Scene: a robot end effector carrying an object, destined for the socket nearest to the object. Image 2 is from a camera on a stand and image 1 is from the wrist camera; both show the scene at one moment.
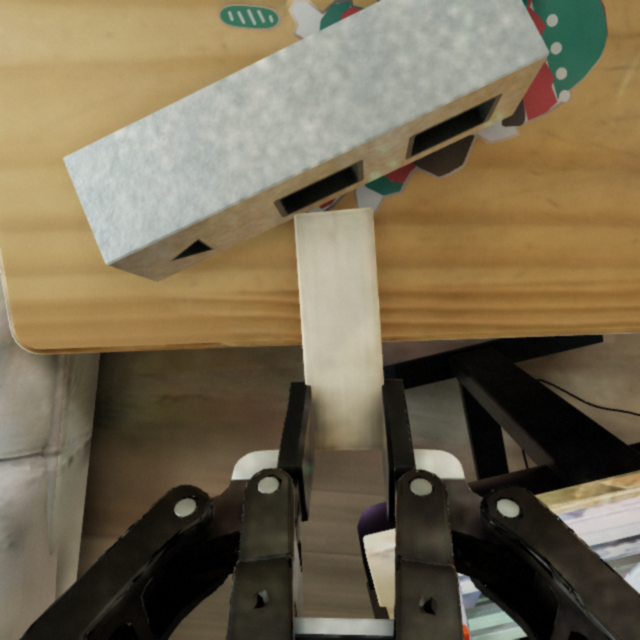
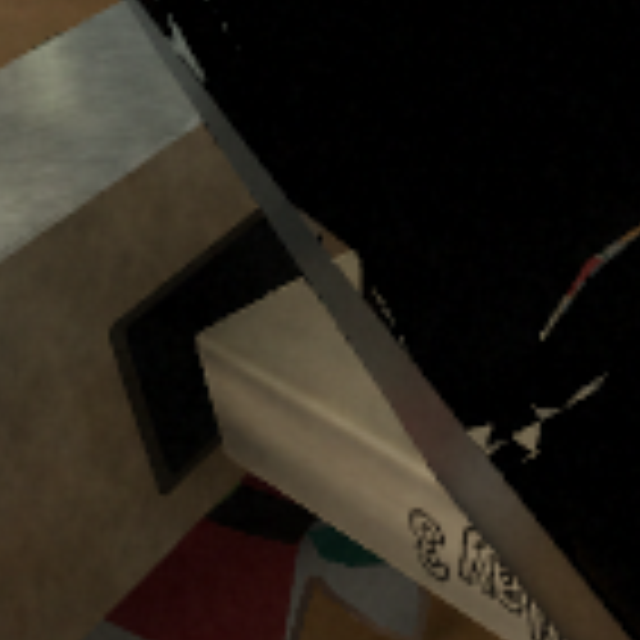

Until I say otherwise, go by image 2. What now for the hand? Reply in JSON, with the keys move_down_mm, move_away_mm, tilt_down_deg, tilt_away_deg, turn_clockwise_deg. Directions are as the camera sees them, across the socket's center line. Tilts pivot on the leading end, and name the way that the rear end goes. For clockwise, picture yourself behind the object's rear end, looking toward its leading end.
{"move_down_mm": 0.6, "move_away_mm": -0.6, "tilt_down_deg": -15, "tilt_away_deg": 15, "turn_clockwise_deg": 2}
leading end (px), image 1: (334, 214)
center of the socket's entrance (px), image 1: (320, 190)
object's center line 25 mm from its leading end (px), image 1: (339, 291)
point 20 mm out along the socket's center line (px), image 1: (345, 245)
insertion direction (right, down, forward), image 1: [-0.41, -0.91, 0.10]
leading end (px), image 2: (313, 336)
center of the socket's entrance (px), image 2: (229, 334)
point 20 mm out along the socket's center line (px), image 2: (407, 353)
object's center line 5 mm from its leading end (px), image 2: (346, 354)
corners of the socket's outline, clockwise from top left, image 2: (122, 330), (283, 200), (317, 338), (170, 478)
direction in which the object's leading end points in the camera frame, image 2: [-0.65, -0.39, 0.65]
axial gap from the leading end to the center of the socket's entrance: 9.3 mm
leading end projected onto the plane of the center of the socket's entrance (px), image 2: (233, 328)
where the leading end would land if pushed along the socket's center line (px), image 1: (322, 189)
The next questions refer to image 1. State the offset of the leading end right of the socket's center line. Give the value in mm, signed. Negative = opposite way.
0.8
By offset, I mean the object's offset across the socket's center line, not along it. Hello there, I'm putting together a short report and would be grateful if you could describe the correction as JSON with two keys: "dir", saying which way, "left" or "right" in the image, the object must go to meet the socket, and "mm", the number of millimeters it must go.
{"dir": "left", "mm": 0.8}
